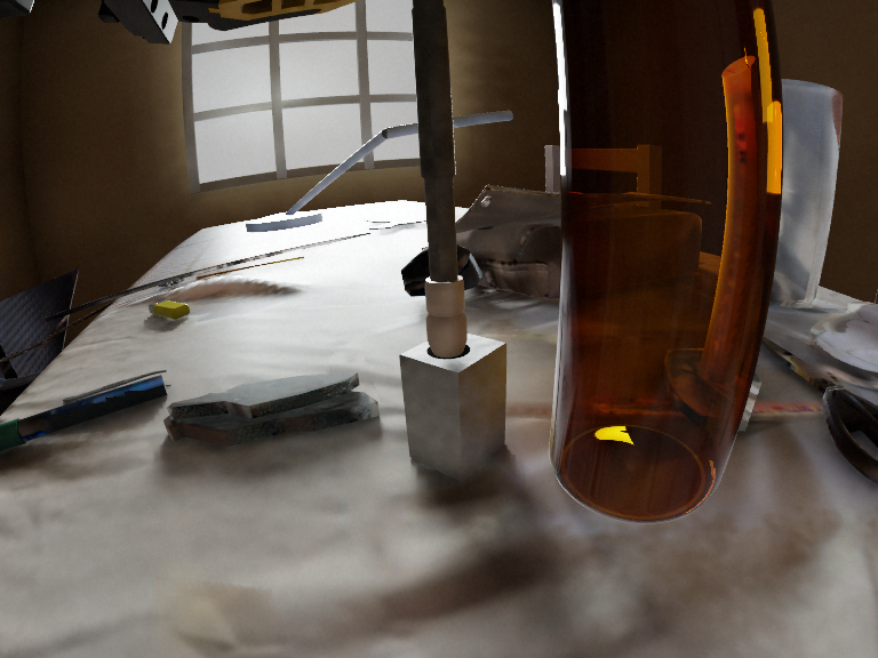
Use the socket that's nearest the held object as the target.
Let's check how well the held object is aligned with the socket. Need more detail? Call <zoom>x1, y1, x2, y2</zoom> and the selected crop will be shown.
<zoom>340, 230, 580, 470</zoom>
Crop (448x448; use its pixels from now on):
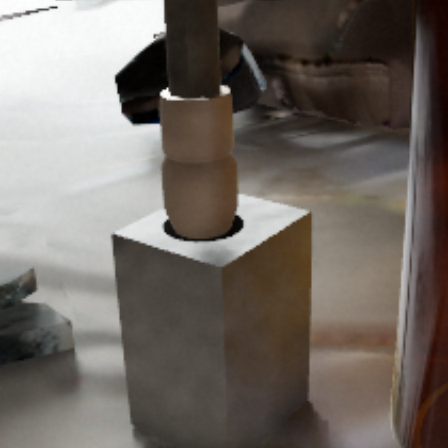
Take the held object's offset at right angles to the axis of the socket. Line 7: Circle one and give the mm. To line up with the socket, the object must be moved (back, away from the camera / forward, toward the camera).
Back, away from the camera, 7 mm
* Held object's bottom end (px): (202, 232)
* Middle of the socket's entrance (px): (203, 224)
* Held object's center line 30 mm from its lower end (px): (193, 66)
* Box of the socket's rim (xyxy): [162, 208, 244, 242]
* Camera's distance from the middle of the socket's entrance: 15.0 cm
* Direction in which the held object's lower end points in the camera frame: [0.06, 0.93, 0.35]
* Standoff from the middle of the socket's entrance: 2 mm
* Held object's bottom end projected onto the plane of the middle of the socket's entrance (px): (203, 241)
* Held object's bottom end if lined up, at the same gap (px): (203, 216)
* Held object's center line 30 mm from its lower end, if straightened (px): (194, 66)
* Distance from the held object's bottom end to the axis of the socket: 7 mm
